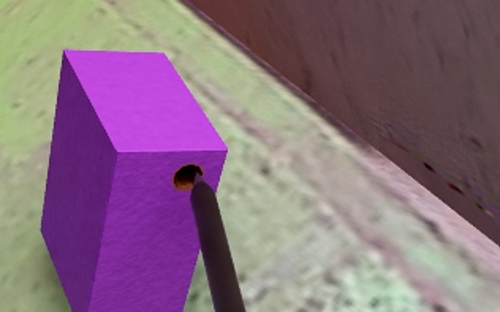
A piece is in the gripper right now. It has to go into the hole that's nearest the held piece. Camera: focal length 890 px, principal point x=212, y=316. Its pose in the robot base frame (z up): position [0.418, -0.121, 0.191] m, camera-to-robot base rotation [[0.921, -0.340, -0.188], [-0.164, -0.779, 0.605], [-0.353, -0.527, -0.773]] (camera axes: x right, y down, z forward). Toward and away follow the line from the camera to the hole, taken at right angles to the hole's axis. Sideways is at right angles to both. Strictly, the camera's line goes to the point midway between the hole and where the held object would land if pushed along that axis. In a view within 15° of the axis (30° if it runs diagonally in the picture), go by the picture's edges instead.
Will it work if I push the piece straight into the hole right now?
No. Swing the piece's back end 11° right and 8° to the far side, pivoting on its leading end. Move the piece 2 mm left and 4 mm to the far side. Then guide it straight in.

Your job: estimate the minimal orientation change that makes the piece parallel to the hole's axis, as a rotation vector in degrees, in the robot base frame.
[8, 2, 11]

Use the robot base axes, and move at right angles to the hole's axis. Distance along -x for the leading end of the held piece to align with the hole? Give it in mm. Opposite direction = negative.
2

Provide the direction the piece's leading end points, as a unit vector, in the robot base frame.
[-0.04, 0.99, -0.13]

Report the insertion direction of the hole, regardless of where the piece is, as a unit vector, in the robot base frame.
[-0.22, 0.97, 0.00]
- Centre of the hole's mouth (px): x=187, y=177
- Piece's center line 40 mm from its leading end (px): x=223, y=286
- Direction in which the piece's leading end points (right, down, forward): [-0.15, -0.69, 0.71]
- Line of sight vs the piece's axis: 36°
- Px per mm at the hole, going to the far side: 3.1
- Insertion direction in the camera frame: [-0.37, -0.68, 0.63]
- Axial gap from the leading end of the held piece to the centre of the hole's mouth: 4 mm
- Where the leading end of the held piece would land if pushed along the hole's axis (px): x=190, y=162
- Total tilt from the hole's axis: 13°
